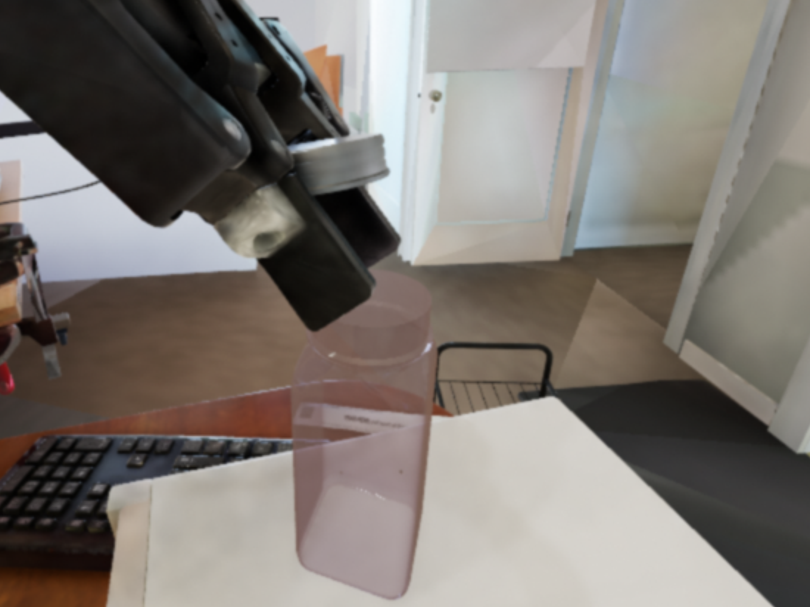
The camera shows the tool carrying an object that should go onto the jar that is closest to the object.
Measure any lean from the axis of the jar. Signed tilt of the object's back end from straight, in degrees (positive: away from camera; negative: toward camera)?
+8°
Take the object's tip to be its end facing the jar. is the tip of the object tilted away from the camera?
no
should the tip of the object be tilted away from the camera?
yes
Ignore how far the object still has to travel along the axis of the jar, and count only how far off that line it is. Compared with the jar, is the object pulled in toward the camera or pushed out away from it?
Pushed out
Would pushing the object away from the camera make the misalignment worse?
Yes
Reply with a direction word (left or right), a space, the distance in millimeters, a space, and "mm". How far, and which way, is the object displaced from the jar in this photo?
left 15.8 mm
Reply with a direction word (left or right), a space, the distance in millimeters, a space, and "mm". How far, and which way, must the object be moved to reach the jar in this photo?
right 15.8 mm
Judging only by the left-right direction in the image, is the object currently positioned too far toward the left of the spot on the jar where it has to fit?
Yes
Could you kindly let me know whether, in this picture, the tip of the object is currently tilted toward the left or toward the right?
The tip is tilted toward the right.
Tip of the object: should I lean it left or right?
Left.
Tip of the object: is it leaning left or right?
Right.
